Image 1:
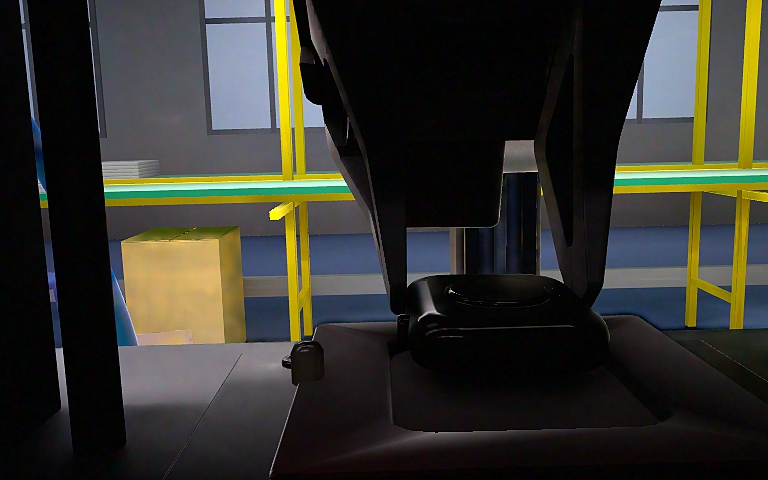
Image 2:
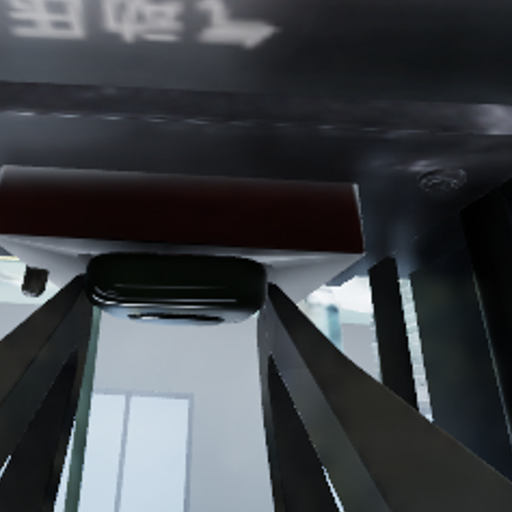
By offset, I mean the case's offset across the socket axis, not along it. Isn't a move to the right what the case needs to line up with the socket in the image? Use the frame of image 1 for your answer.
Yes

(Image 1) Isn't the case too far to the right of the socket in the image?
No

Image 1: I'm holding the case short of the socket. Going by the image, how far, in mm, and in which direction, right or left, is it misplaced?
2.2 mm, left

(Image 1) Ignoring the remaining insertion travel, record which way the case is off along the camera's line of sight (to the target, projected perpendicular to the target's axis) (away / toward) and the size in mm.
Away, 16.8 mm

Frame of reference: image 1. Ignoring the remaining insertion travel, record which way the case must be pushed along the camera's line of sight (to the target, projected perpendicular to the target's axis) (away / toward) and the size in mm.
Toward, 16.8 mm

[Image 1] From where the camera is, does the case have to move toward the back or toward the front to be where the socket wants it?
front

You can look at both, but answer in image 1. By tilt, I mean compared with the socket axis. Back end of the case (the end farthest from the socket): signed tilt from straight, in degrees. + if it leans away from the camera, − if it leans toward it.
-2°

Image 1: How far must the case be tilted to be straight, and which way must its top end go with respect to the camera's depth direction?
2 degrees, top end away from the camera

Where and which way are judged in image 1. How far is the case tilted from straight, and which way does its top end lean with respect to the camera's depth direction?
2 degrees, top end toward the camera
